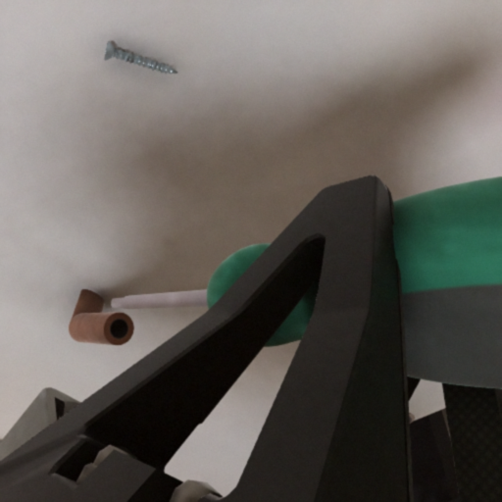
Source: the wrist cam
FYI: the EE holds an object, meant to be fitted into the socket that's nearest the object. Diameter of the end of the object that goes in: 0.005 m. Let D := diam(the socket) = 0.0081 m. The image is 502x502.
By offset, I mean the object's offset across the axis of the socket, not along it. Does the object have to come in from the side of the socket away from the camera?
No
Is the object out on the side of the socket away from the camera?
No
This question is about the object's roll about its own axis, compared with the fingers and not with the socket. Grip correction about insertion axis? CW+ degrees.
+30°
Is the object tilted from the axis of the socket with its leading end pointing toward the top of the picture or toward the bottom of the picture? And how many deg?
0°
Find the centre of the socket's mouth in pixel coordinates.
(119, 328)
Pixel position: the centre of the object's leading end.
(111, 303)
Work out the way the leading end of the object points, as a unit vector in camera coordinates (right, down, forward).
[-0.64, 0.11, 0.76]
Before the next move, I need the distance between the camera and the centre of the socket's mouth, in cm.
22.9 cm
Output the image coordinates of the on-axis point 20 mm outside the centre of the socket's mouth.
(141, 329)
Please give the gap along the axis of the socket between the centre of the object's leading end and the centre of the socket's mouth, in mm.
18.5 mm
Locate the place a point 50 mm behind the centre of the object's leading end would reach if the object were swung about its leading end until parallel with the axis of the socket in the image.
(180, 299)
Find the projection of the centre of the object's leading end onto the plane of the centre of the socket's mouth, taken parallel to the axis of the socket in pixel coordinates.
(92, 304)
